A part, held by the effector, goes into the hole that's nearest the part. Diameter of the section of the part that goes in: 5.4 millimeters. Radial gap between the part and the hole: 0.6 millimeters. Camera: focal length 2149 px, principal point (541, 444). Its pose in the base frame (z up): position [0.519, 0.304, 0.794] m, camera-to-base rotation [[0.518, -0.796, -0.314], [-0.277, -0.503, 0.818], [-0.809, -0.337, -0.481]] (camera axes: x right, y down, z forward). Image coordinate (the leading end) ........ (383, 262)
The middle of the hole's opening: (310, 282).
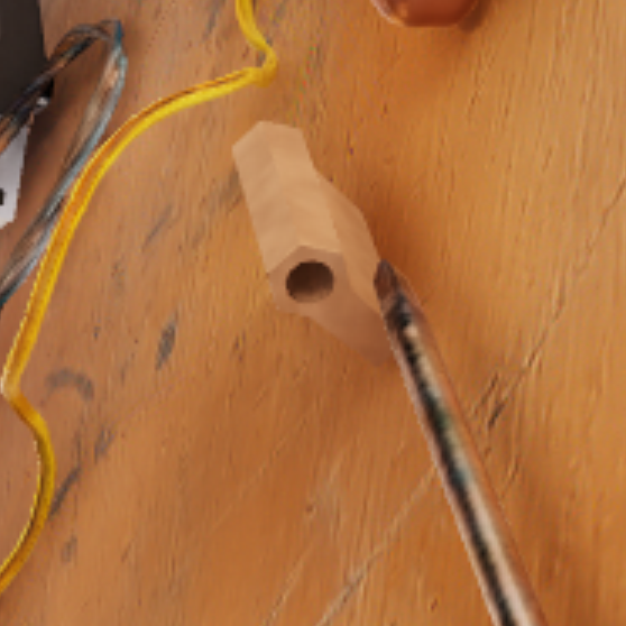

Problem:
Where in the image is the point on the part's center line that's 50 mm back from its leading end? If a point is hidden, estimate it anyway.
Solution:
(468, 484)
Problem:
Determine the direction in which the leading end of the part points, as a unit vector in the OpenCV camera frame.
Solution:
[-0.25, -0.57, 0.78]
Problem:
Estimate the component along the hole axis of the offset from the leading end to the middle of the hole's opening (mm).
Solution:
0.5 mm
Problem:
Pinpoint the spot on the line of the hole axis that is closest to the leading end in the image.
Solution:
(310, 284)
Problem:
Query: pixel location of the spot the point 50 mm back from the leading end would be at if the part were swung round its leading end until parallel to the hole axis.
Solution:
(463, 479)
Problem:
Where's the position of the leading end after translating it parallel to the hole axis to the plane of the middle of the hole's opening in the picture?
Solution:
(382, 260)
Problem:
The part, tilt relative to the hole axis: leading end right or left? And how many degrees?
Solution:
0°
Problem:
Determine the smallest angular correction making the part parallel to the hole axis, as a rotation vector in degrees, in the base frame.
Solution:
[-1, 0, 0]
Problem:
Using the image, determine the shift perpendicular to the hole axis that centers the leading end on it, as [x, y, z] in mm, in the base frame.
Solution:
[-7.0, 0.5, 7.0]
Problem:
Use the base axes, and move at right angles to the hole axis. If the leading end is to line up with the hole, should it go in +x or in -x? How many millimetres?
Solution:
-x, 7.0 mm
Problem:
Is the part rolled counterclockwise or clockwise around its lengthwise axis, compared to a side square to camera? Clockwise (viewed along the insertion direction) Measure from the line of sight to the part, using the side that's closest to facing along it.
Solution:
counterclockwise
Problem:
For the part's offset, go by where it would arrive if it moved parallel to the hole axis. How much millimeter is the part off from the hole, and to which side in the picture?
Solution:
9.9 mm to the right
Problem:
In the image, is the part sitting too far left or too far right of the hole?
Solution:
Right
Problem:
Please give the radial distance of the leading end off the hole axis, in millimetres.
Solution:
9.9 mm
